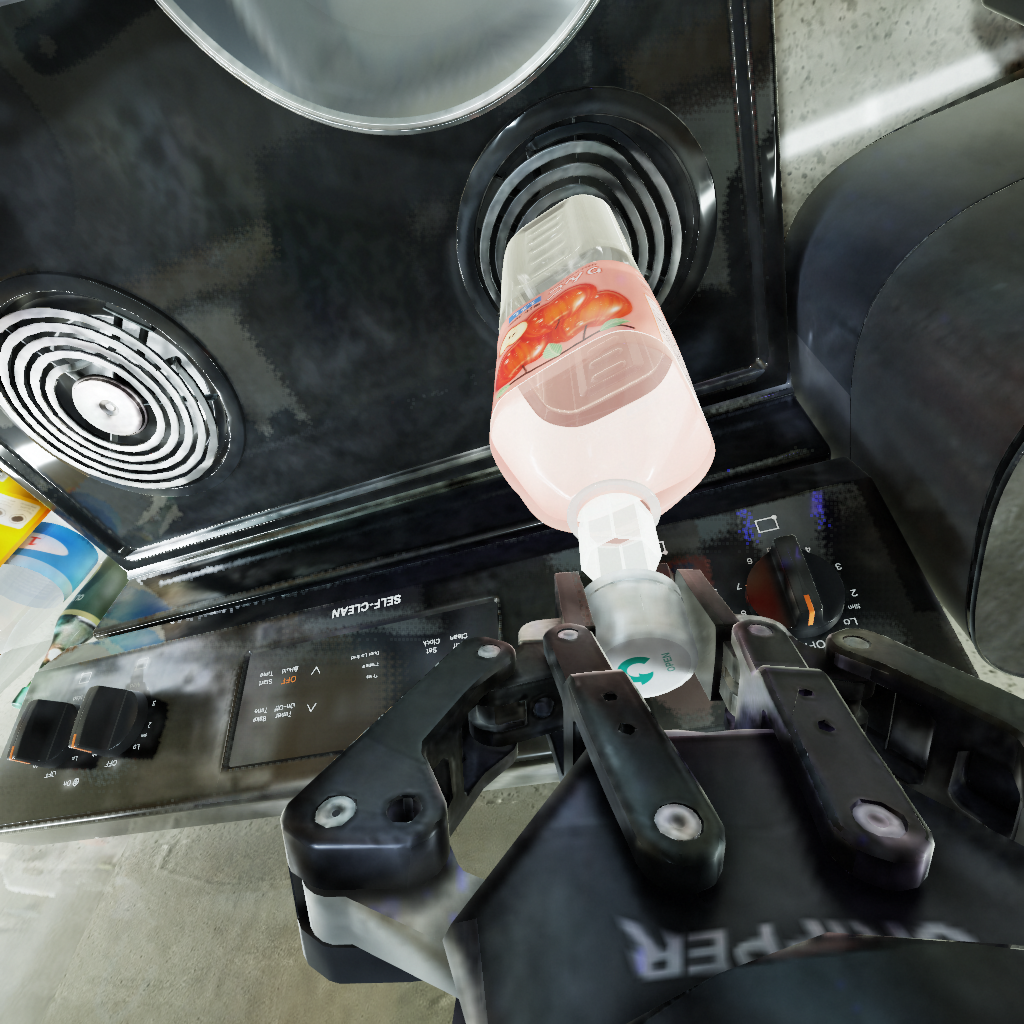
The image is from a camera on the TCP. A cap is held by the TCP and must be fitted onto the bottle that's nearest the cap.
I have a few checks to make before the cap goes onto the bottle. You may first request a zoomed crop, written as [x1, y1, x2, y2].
[520, 440, 780, 700]
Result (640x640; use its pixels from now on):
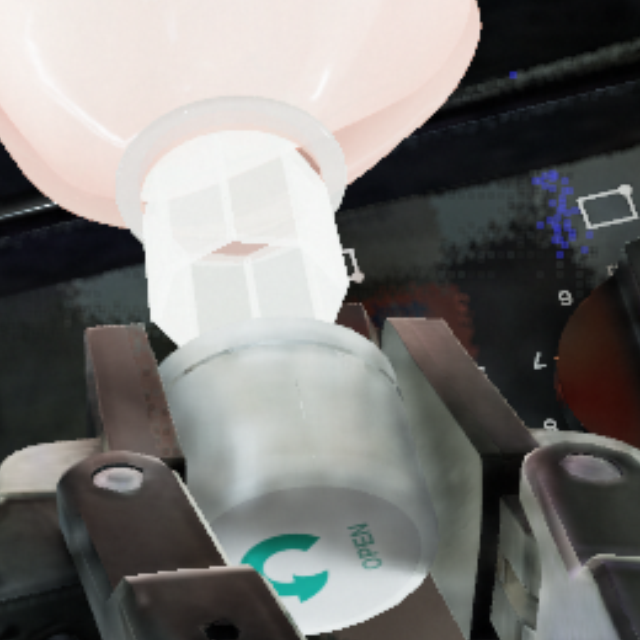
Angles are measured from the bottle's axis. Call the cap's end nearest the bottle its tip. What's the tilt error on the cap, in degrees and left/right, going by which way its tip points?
3° left
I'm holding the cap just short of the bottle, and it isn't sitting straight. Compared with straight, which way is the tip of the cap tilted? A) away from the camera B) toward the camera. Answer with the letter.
A
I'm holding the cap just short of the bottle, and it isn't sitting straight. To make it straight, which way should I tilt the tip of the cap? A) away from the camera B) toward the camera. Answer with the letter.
B
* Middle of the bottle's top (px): (247, 302)
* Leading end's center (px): (267, 403)
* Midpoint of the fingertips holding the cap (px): (258, 394)
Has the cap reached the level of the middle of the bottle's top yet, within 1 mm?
No
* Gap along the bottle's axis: 17.0 mm
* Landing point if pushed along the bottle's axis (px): (250, 301)
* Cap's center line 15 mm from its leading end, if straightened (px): (284, 508)
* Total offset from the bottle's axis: 0.5 mm
